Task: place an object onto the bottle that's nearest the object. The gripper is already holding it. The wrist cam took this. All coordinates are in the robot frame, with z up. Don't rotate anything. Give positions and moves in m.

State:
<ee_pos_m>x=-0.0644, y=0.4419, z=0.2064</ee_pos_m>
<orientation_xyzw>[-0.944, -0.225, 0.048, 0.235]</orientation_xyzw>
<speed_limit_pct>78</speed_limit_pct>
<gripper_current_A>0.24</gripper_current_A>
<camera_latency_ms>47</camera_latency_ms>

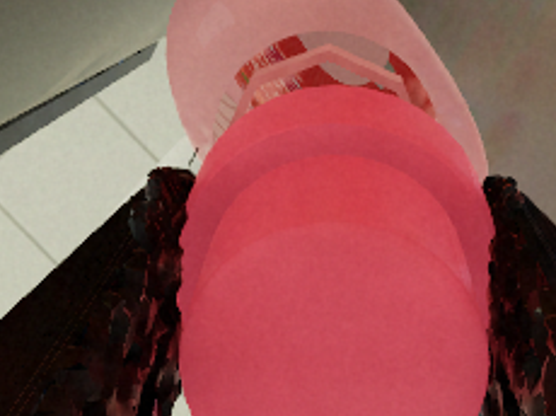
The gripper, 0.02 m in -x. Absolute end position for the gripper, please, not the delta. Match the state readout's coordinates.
x=-0.0844, y=0.4419, z=0.2064
